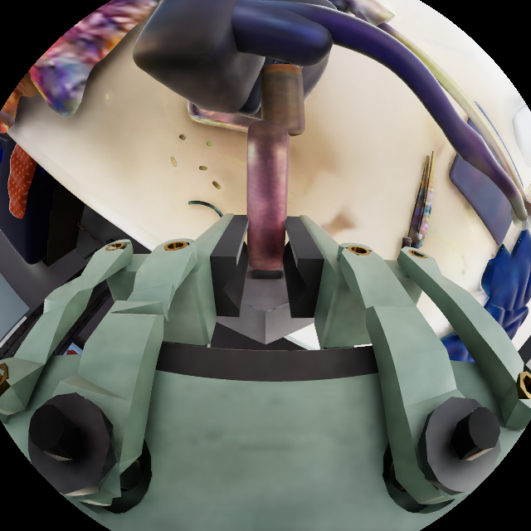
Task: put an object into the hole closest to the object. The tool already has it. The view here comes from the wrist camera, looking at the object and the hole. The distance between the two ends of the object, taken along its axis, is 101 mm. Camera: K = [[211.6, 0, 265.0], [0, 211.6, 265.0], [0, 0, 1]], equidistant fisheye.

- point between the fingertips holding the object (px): (266, 237)
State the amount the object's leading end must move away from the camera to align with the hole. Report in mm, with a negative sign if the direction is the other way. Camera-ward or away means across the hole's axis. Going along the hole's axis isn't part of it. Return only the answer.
4.9
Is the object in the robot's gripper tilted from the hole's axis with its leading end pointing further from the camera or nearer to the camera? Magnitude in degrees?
0°
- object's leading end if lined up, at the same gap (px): (266, 264)
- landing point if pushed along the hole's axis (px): (266, 279)
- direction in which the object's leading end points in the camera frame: [-0.01, 0.89, 0.46]
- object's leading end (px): (266, 268)
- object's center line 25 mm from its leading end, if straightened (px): (267, 221)
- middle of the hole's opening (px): (266, 274)
